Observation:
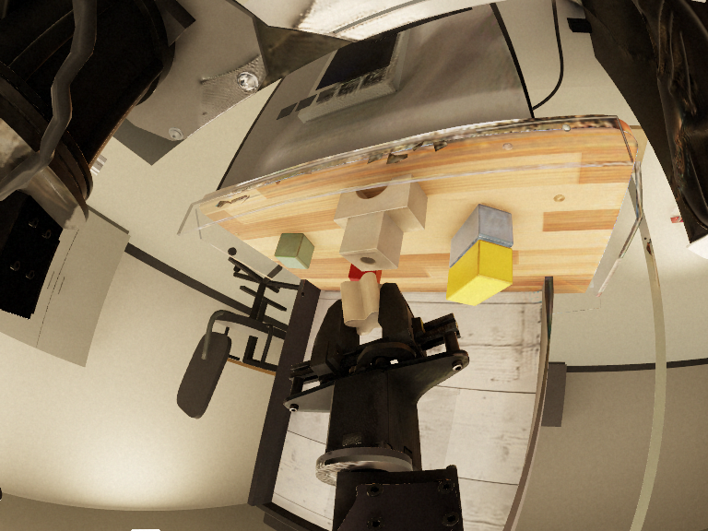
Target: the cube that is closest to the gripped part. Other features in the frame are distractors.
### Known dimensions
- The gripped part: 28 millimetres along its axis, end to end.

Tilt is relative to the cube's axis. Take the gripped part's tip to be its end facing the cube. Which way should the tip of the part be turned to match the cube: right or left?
Right
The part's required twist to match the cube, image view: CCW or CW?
CCW
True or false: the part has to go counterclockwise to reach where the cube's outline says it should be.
True.
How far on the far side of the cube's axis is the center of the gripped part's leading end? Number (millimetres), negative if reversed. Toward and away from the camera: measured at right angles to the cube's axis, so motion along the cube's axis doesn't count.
0.0
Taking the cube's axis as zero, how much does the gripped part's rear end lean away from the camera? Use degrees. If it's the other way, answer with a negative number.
-17
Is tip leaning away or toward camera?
away
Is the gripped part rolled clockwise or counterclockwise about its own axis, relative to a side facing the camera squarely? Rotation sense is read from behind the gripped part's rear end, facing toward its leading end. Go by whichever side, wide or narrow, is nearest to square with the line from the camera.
counterclockwise
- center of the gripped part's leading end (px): [363, 286]
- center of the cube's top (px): [368, 261]
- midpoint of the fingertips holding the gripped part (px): [369, 302]
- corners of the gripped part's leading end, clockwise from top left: [337, 283], [372, 269], [387, 288], [355, 300]
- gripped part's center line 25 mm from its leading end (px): [369, 319]
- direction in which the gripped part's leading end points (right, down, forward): [-0.12, -0.78, 0.62]
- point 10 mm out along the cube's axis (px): [365, 275]
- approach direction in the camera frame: [0.20, -0.90, 0.38]
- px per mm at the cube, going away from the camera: 0.6
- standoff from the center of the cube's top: 17.7 mm
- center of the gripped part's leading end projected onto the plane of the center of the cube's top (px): [368, 261]
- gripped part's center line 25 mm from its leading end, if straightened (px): [355, 323]
